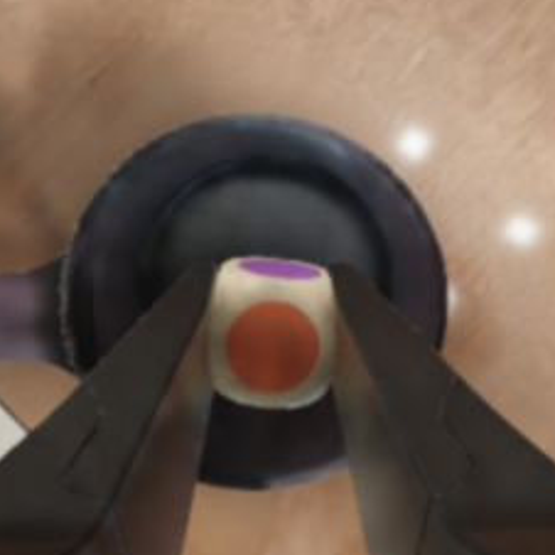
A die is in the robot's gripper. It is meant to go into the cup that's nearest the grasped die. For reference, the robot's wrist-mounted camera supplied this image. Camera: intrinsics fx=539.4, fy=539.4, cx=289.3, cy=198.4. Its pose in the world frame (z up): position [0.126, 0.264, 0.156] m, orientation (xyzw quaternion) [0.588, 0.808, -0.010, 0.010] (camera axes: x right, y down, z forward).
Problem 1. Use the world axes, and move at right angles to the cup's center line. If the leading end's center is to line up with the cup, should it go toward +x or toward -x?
+x

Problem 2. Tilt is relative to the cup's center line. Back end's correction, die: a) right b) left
b

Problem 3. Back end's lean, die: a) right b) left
a

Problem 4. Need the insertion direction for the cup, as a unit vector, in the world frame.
[0.00, 0.00, -1.00]

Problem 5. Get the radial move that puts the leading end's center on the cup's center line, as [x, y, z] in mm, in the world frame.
[1.5, -4.6, 0.0]

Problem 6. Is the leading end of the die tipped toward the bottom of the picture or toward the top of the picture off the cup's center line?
up

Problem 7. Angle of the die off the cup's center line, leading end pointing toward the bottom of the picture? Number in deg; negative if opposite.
-4.5

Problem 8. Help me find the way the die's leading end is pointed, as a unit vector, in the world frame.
[-0.06, -0.08, -1.00]

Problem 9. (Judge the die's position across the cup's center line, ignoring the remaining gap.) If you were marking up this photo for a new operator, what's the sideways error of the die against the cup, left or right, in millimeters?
Right, 5 mm

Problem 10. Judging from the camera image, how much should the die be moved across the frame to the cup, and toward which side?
5 mm toward the left

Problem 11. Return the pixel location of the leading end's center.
[273, 309]

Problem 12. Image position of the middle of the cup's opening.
[252, 301]

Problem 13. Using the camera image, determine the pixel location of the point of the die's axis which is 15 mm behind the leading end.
[273, 334]

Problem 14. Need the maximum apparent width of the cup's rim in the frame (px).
372

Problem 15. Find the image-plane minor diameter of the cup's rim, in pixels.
362

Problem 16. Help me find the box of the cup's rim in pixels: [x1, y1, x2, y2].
[68, 119, 440, 483]

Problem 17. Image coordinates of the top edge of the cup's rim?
[252, 115]

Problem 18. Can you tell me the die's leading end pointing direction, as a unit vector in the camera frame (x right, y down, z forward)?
[-0.03, -0.07, 1.00]

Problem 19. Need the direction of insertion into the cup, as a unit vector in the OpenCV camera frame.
[0.03, 0.00, 1.00]

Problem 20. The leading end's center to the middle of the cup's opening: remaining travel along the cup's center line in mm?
Hard to tell when looking along the axis: probably 3 to 16 mm. A look from the side would settle it.

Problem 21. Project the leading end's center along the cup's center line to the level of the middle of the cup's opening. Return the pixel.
[275, 301]

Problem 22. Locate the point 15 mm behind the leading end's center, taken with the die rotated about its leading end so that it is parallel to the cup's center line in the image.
[267, 327]
